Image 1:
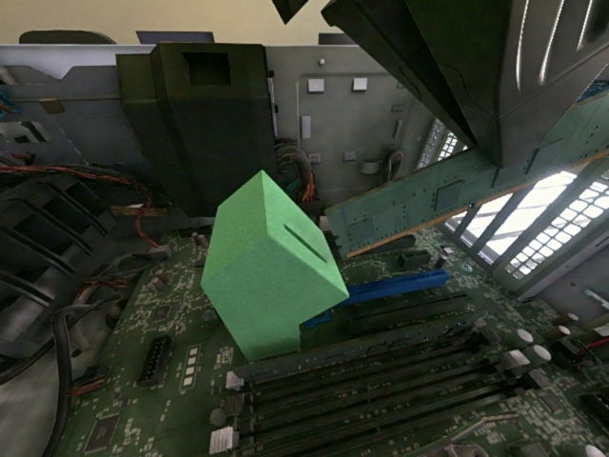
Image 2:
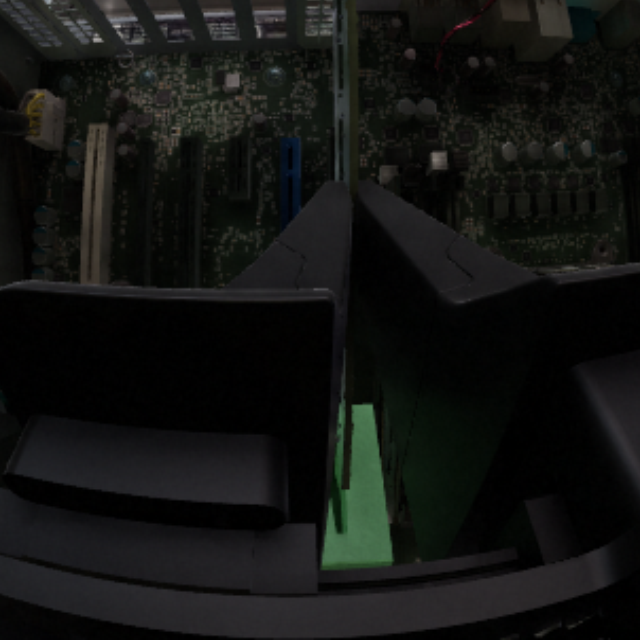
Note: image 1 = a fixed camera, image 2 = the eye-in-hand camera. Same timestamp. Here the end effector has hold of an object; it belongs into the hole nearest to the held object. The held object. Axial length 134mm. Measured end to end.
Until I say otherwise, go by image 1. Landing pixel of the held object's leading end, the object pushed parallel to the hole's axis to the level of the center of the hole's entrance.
(313, 251)

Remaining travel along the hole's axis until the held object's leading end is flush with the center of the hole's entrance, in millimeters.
10.6 mm

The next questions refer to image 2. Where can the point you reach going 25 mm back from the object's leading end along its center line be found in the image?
(343, 374)

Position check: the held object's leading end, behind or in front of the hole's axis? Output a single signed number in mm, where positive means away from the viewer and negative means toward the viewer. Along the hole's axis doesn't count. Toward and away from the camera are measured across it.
4.0

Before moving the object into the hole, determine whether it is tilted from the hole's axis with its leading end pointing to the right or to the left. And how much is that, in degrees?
2° right

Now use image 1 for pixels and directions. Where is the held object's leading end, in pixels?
(334, 238)

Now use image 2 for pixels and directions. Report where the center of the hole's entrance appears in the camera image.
(338, 483)

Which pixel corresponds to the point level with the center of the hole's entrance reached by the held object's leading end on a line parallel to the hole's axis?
(339, 472)

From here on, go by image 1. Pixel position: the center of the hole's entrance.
(308, 246)

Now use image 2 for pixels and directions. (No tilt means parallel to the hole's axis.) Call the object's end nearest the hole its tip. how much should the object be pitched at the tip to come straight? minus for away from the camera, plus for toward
-16°

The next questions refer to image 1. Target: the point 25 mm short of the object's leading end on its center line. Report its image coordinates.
(391, 214)

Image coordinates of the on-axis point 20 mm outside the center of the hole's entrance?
(349, 219)

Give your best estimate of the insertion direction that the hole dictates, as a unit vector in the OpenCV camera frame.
[-0.80, 0.55, 0.25]

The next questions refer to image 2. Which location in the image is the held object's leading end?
(341, 451)

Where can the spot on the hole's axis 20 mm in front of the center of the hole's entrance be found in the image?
(341, 443)

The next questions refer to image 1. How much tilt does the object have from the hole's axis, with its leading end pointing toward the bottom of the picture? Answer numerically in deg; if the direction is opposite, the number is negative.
-11

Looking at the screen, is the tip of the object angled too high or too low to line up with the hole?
Too high
